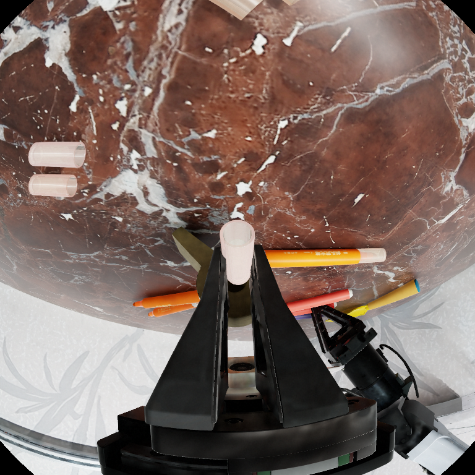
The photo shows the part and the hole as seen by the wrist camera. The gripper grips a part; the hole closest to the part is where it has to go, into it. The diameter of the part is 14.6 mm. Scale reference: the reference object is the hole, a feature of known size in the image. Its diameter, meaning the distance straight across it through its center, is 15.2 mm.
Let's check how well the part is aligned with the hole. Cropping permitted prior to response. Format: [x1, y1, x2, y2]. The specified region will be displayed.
[190, 210, 300, 320]
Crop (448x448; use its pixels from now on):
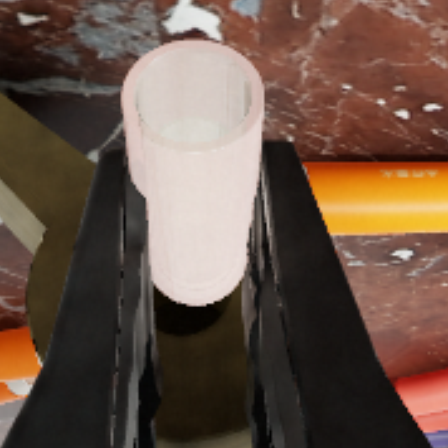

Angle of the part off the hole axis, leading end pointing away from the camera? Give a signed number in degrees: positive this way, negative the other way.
0

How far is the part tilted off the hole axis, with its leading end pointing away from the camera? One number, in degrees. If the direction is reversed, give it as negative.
0

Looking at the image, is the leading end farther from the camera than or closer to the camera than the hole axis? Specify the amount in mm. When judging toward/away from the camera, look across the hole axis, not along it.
1.7 mm closer

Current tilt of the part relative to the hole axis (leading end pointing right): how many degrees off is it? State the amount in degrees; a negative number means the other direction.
-1
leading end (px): (196, 256)
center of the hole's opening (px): (181, 287)
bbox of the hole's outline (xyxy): [130, 242, 232, 335]
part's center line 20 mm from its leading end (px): (194, 177)
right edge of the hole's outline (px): (233, 283)
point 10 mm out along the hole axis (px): (178, 257)
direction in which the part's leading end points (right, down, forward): [0.01, 0.59, 0.81]
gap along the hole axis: 13.3 mm
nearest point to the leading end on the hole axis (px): (177, 246)
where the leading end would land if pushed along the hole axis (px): (198, 296)
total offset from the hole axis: 2.9 mm
